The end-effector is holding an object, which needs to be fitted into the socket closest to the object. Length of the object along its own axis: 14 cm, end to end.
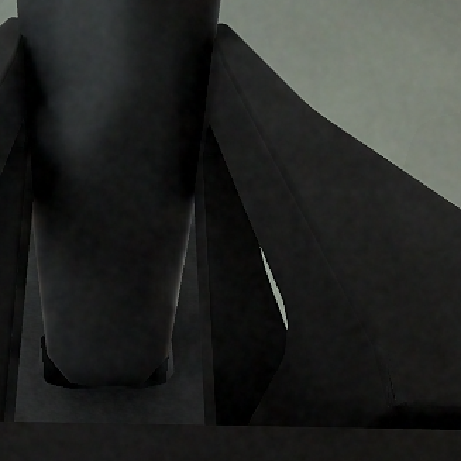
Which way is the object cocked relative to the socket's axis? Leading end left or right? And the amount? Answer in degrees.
left, 1°
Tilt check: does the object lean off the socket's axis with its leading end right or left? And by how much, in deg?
left, 1°
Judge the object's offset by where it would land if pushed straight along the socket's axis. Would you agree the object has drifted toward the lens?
Yes
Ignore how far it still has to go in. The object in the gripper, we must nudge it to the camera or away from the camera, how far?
Away from the camera, 6.1 mm.
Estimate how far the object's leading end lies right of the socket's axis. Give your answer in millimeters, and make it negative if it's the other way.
+0.2
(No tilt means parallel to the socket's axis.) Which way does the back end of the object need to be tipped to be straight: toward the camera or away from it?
The back end needs to be tipped toward the camera.
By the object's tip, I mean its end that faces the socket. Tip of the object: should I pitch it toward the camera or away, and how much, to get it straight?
Away, 3°
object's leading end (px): [106, 368]
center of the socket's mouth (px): [106, 354]
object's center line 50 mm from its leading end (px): [114, 152]
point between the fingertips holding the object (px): [117, 59]
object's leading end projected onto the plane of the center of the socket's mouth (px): [106, 375]
